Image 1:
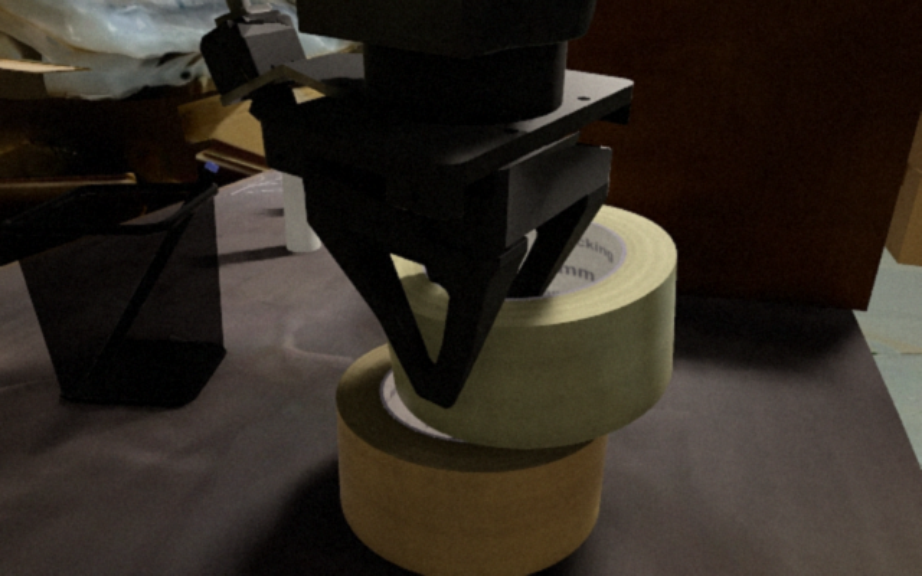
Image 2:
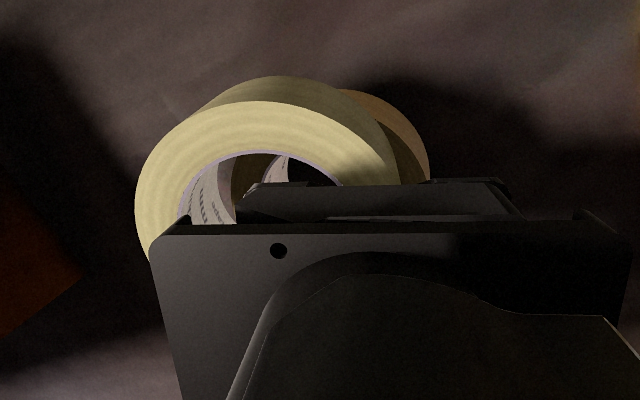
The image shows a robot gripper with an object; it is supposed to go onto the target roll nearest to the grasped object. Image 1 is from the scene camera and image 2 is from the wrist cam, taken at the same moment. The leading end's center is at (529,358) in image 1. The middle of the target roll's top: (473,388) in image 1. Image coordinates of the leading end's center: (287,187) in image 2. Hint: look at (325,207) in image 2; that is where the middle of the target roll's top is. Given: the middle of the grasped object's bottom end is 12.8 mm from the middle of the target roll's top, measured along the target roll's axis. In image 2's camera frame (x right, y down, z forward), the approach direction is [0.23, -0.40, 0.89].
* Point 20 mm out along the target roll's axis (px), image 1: (475,345)
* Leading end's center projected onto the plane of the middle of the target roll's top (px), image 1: (527,385)

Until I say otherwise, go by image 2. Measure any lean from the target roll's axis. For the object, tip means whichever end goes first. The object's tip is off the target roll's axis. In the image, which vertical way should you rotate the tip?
Down

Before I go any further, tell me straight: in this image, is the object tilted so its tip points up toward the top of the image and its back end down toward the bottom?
Yes

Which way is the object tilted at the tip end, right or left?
Left

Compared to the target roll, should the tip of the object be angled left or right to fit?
Right.
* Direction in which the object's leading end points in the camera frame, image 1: [0.10, 0.89, 0.45]

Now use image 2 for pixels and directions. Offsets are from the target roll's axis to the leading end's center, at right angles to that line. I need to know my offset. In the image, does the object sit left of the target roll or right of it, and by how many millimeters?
Left of it, 17.0 mm

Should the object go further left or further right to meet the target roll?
right
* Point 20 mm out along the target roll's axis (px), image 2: (316,224)
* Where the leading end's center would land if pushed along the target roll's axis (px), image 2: (294,179)

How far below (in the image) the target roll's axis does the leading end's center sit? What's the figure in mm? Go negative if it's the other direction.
-15.4

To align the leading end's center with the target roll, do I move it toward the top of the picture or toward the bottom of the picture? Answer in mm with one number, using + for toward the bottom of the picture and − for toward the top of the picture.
15.4

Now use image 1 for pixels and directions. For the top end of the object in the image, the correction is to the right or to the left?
right

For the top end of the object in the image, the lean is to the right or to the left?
left

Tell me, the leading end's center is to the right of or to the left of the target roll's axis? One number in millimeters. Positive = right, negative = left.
22.4

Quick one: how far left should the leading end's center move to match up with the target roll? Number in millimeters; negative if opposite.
22.4
